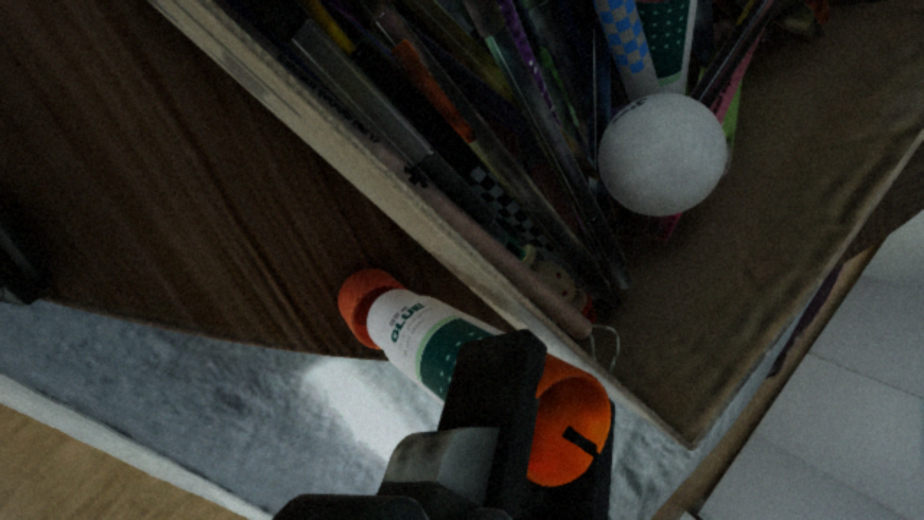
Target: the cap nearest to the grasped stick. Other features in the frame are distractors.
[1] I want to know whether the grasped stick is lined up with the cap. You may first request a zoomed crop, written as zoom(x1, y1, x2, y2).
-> zoom(290, 230, 470, 410)
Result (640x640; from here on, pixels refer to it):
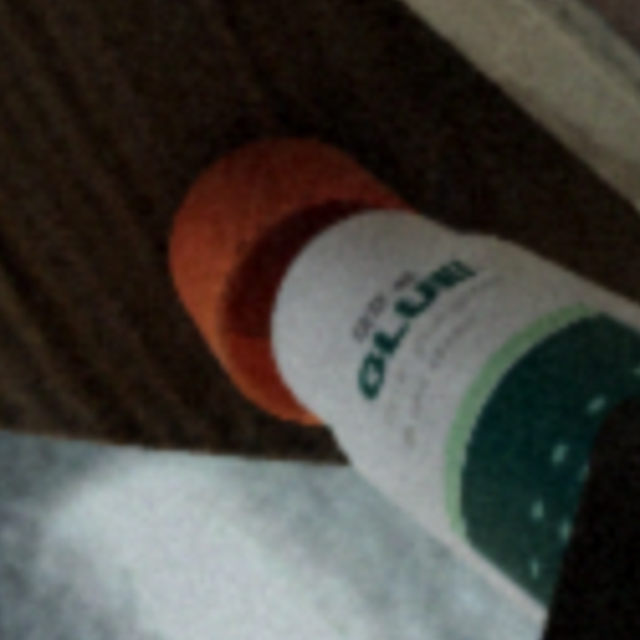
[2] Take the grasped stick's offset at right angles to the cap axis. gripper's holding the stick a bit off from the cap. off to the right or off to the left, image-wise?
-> to the right
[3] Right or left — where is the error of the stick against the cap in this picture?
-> Right
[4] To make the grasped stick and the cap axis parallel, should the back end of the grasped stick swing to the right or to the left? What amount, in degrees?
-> Left, 5°
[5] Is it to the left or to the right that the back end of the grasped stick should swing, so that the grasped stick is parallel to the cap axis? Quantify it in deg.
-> Left, 5°
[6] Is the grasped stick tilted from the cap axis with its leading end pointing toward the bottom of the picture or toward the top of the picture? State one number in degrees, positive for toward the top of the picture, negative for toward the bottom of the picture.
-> -4
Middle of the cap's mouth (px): (337, 308)
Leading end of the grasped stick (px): (378, 319)
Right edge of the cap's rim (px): (444, 292)
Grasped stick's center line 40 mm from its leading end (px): (550, 430)
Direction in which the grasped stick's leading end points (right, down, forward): [-0.48, -0.15, 0.87]
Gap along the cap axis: 4.5 mm
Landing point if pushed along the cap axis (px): (366, 305)
